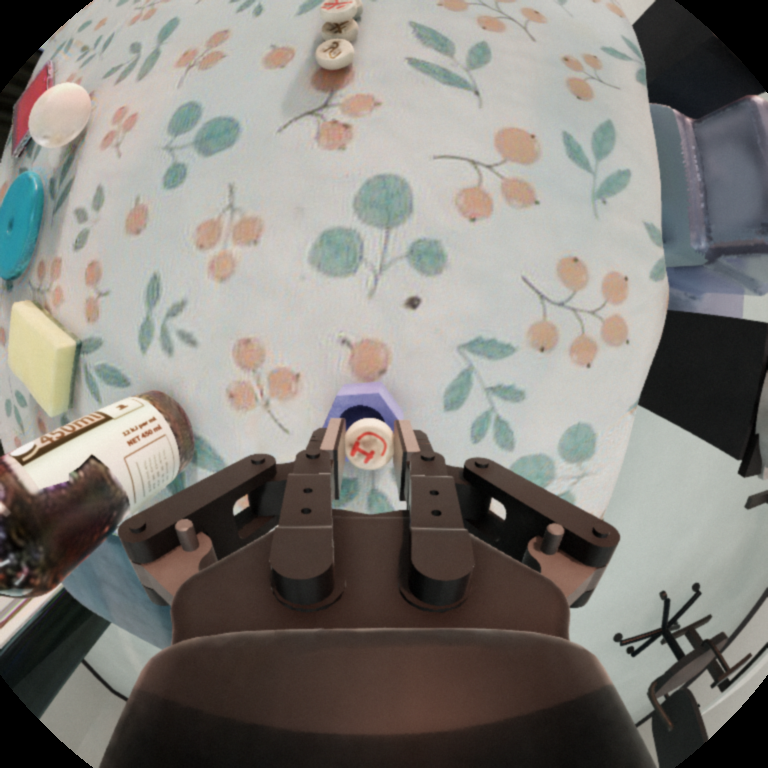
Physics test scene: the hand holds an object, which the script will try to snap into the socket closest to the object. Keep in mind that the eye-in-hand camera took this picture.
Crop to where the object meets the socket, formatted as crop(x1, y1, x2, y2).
crop(310, 400, 430, 520)
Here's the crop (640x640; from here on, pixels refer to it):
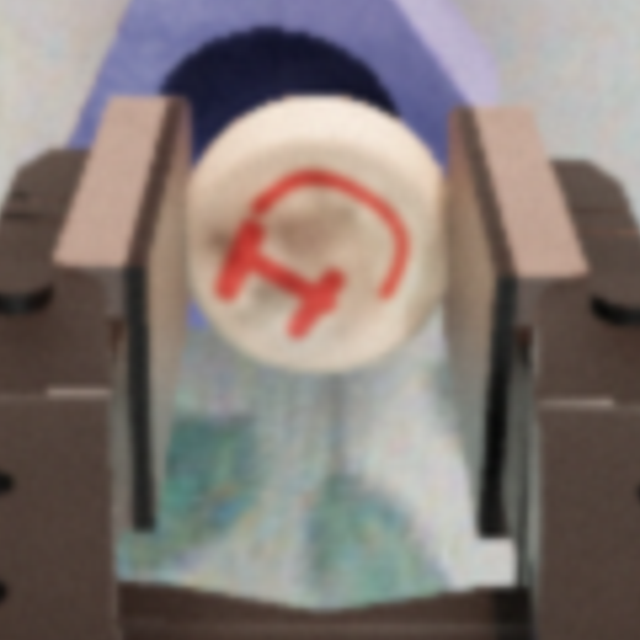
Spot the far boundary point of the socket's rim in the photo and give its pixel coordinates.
[244, 267]
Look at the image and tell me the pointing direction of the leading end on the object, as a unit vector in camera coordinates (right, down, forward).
[-0.03, -0.24, 0.97]
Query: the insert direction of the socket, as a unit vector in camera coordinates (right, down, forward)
[0.05, -0.24, 0.97]
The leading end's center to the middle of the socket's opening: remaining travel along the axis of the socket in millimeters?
12 mm
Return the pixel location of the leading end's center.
[318, 212]
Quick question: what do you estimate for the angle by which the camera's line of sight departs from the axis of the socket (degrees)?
23°
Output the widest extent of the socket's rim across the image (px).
262 px
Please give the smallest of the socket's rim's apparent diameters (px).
240 px
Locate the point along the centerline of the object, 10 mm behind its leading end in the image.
[316, 259]
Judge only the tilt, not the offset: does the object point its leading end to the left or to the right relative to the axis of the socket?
Left
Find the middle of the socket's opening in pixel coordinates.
[274, 153]
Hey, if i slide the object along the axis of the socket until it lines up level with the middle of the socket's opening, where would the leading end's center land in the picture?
[329, 162]
